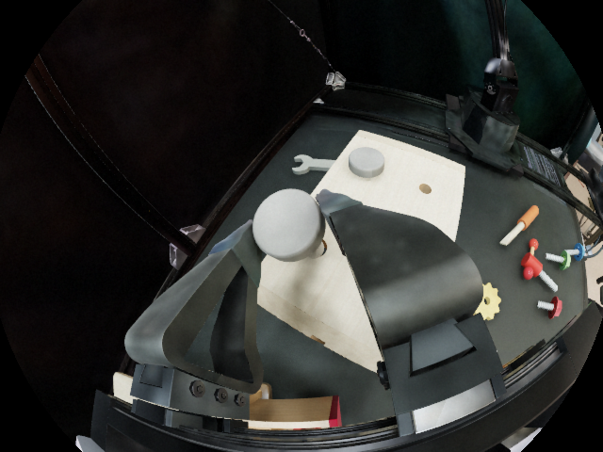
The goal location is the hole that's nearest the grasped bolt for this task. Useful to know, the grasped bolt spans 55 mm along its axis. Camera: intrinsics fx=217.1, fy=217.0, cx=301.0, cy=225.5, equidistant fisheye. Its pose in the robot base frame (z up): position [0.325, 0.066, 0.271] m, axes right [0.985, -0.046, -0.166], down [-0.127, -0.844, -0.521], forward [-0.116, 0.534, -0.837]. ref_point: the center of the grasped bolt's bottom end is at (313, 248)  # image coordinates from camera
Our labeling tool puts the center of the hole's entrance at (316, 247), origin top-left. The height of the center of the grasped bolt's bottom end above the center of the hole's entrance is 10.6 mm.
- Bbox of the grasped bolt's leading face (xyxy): [303, 238, 324, 259]
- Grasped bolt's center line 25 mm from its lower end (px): (303, 238)
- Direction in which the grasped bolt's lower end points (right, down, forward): [0.29, 0.32, 0.90]
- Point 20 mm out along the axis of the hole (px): (312, 234)
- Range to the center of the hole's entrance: 15.9 cm
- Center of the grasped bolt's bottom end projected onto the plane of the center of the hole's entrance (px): (315, 254)
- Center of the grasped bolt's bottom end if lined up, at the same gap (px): (314, 240)
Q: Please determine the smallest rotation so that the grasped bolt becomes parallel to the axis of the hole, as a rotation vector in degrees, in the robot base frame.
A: [-11, 8, 0]
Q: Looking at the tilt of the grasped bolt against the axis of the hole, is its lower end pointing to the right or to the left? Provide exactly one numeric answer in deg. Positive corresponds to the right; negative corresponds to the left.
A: 10
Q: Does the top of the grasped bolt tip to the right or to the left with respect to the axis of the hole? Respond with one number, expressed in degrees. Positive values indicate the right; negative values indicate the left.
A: -10
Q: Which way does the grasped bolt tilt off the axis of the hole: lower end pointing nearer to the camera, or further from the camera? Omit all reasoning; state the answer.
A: Further
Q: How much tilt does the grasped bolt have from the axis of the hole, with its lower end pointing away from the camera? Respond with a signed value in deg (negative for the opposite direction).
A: 10
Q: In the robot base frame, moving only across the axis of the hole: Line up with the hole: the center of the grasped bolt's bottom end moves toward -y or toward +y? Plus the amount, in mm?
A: +y, 6 mm
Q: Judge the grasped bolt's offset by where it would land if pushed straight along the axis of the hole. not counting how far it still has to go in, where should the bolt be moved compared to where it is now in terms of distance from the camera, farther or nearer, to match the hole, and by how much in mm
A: farther, 6 mm
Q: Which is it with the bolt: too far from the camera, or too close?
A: Too close to the camera, 6 mm.
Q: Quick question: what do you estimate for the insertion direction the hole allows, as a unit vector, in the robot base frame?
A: [0.00, 0.00, -1.00]
